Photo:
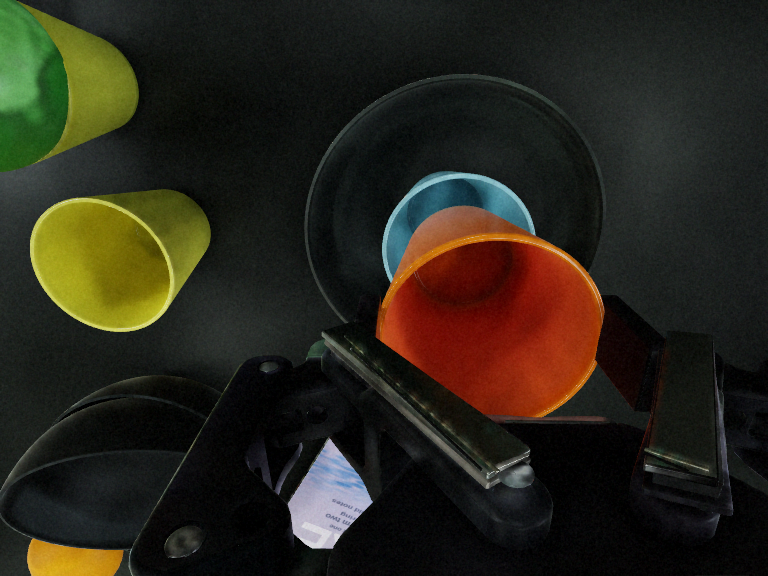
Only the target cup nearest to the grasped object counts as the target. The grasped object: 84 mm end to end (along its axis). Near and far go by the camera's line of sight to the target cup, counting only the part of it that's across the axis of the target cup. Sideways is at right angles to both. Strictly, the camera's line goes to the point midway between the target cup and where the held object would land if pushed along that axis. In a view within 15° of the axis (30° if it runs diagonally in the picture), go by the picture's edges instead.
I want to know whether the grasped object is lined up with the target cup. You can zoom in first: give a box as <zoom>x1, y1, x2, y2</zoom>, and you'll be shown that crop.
<zoom>310, 140, 590, 420</zoom>
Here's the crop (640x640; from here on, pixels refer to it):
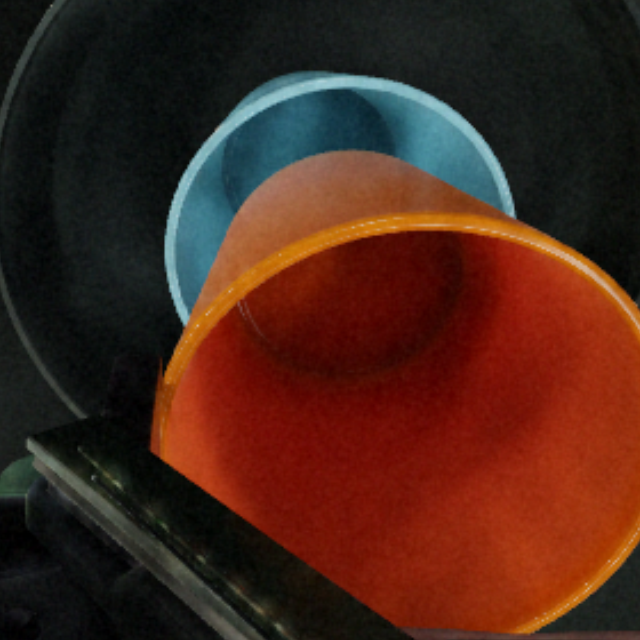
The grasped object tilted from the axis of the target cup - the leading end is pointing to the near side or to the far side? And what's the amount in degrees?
1° to the near side
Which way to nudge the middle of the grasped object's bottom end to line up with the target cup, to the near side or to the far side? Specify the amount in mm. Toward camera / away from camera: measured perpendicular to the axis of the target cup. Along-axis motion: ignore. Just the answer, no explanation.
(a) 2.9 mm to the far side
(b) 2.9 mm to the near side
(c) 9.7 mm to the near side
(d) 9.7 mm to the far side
b
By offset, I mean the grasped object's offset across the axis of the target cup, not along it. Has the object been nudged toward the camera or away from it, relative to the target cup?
Away from it
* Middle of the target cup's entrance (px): x=339, y=254
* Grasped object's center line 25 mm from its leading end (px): x=357, y=311
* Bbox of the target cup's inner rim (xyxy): [176, 89, 506, 400]
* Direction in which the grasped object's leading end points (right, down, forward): [0.04, -0.41, 0.91]
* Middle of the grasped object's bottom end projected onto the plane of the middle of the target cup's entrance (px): x=342, y=266
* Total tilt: 1°
